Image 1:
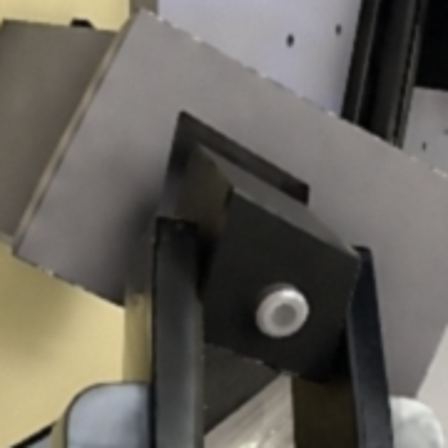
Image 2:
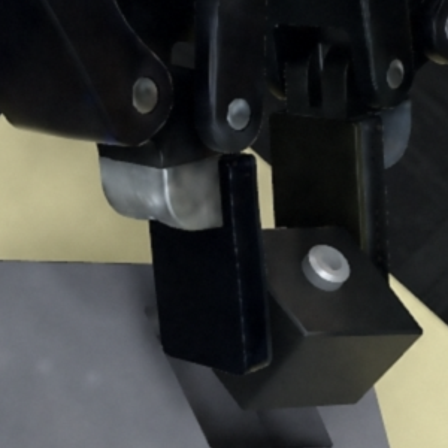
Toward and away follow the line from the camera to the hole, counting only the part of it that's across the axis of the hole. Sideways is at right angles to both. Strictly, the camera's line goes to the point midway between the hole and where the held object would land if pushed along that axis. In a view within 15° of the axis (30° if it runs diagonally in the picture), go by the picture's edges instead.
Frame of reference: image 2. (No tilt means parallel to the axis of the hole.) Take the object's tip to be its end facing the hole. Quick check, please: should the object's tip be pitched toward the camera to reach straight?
Yes
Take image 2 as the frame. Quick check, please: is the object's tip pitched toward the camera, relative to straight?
No
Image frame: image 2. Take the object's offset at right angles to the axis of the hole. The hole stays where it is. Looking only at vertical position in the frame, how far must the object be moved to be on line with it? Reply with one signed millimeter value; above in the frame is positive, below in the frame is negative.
-1.8 mm
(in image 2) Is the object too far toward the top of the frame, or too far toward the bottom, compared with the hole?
Too far toward the top
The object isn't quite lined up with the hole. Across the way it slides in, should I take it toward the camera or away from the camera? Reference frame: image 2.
toward
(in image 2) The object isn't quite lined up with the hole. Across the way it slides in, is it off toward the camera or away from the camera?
away
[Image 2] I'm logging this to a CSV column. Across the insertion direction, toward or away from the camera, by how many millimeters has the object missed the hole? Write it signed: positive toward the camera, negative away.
-1.2
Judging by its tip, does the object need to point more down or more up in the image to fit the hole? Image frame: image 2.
up
